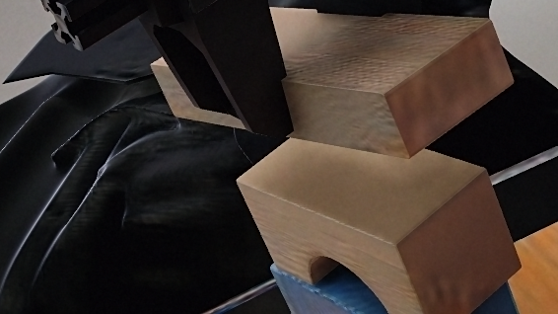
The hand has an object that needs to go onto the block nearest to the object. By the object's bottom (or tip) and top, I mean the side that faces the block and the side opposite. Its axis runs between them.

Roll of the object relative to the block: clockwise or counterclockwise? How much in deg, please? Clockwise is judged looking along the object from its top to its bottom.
0 deg
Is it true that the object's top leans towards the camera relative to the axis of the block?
no
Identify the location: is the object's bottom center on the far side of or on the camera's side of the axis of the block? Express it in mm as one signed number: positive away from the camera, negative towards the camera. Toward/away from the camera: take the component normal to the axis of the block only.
-17.2
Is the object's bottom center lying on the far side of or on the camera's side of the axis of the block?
camera's side
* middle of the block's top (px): (353, 173)
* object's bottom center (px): (328, 102)
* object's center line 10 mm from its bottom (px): (311, 61)
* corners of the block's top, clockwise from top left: (232, 179), (318, 112), (489, 166), (395, 245)
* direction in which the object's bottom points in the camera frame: [0.39, 0.86, 0.34]
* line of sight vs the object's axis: 70 deg
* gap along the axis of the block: 29.4 mm
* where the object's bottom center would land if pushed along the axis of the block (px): (372, 208)
